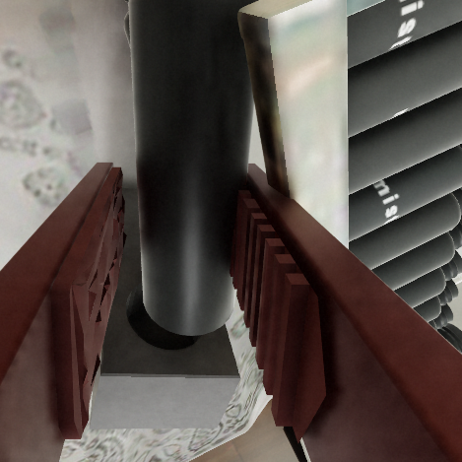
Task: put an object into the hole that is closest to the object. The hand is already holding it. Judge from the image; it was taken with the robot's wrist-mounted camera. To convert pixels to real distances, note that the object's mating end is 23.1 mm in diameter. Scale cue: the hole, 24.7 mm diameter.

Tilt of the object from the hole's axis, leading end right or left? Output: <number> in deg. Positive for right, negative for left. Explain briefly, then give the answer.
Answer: Leading end at (188, 298)
50 mm back along its center line: (193, 111)
If it were straight, that would be at (248, 118)
The difference has a component of 53.7 px left
At about 5.15 px/mm, that's 53.7 / 5.15 = 10.4 mm
Its rear end leans asin(10.4 / 50) = 12° that way, so its leading end points right
Final answer: 12

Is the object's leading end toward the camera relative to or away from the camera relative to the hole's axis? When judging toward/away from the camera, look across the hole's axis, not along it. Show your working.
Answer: Leading end at (188, 298), hole at (166, 310)
Gap along the axis ≈ 18.1 mm
Pushed straight in, it lands at (173, 344)
Its miss has a component of 28.8 px toward the camera
Scale that way ≈ 2.98 px/mm
Offset = 28.8 / 2.98 = 9.7 mm
Final answer: Toward

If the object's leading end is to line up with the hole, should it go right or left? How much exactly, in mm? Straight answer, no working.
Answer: Left, 4.9 mm

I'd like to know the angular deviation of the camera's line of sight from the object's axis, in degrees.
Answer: 42 deg
